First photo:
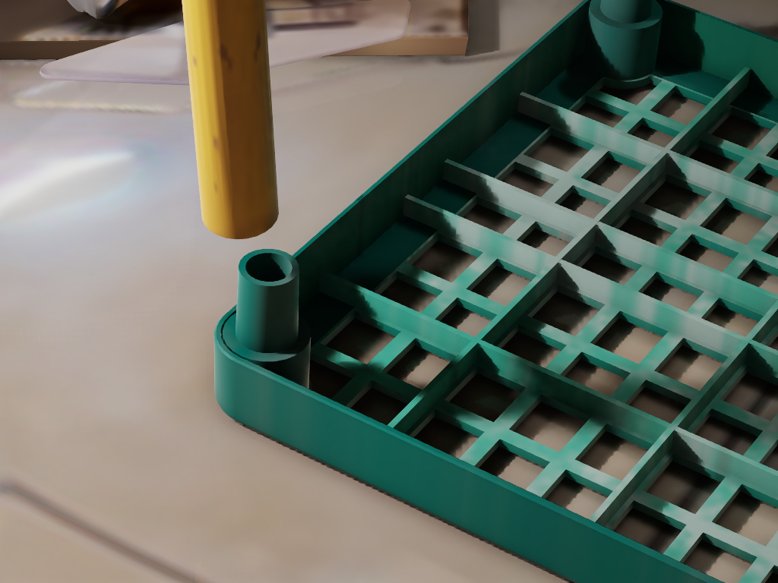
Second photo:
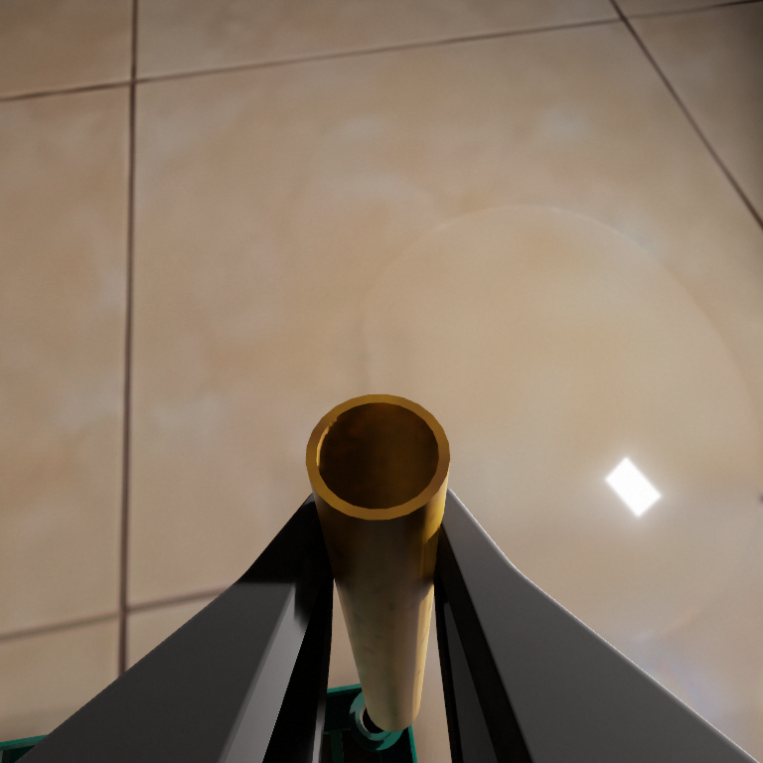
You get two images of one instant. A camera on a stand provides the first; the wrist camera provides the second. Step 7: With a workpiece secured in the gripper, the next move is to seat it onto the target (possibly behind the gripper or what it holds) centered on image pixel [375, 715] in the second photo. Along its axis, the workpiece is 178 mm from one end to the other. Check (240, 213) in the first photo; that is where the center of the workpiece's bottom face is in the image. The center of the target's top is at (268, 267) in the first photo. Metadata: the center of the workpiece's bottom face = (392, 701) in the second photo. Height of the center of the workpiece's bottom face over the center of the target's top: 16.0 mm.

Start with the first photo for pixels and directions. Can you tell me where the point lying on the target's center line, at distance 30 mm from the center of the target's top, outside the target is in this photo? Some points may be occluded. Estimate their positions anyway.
(271, 172)

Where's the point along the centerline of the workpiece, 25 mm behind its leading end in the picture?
(234, 138)

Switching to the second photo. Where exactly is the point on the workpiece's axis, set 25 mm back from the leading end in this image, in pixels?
(391, 687)

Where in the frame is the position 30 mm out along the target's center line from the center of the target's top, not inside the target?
(373, 712)

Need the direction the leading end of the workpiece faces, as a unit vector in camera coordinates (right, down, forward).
[0.03, 0.59, 0.80]

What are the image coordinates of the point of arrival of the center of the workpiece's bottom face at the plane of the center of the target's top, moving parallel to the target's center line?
(392, 703)

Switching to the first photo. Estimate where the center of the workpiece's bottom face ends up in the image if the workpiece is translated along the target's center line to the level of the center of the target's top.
(239, 262)

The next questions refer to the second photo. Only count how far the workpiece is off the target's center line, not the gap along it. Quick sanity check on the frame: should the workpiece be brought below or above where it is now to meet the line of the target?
Below

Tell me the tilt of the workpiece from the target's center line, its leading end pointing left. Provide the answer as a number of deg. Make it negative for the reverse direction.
0

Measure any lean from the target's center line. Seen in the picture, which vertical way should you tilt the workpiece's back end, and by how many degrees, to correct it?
Down, 7°

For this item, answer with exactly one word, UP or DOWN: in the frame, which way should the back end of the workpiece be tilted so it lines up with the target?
DOWN
